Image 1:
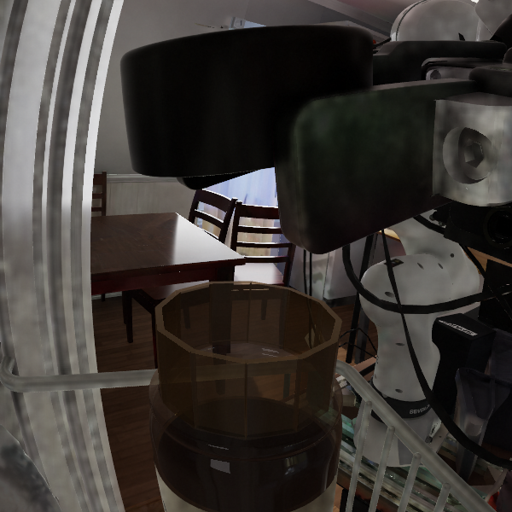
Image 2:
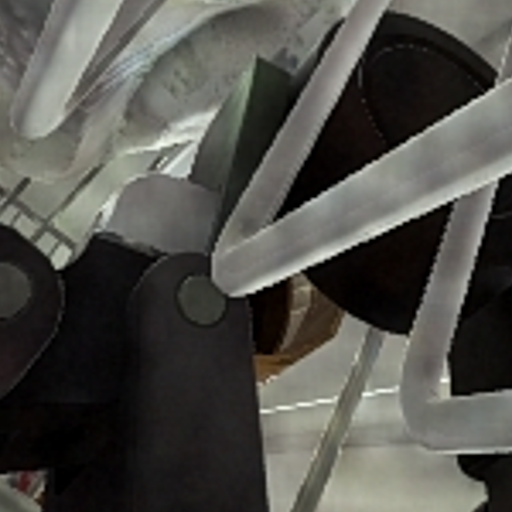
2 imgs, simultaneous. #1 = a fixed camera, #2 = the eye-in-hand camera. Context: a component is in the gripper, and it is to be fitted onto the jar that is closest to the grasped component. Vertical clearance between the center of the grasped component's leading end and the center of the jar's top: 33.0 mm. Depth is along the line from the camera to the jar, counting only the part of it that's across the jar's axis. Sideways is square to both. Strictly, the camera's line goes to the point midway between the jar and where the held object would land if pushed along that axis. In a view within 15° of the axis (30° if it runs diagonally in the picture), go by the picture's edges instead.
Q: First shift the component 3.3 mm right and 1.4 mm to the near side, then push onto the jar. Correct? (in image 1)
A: No. Swing the component's back end 14 degrees right and 8 degrees to the far side, pivoting on its leading end. Then make that move, and push it straight on.
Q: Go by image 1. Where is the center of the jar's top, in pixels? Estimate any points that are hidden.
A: [249, 314]
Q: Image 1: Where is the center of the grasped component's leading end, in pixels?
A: [251, 142]
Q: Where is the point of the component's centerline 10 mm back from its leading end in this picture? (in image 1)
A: [247, 88]
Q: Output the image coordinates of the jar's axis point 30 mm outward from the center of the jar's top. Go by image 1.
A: [266, 161]
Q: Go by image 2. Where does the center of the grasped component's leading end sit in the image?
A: [376, 191]
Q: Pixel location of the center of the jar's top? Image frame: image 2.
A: [269, 248]
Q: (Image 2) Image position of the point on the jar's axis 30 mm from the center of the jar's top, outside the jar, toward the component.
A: [349, 202]
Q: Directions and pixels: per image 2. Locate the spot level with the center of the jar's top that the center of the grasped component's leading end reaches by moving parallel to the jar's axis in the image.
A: [285, 243]
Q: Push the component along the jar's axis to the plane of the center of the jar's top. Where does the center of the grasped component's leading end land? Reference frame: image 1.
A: [233, 310]
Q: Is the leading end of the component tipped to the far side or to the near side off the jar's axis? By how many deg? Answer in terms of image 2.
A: Near side, 12 degrees
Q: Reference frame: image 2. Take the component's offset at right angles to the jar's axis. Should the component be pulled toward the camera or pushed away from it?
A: pulled
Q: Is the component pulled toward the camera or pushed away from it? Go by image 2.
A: pushed
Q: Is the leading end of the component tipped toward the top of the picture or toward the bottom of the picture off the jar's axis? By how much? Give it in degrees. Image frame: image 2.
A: Down, 11 degrees
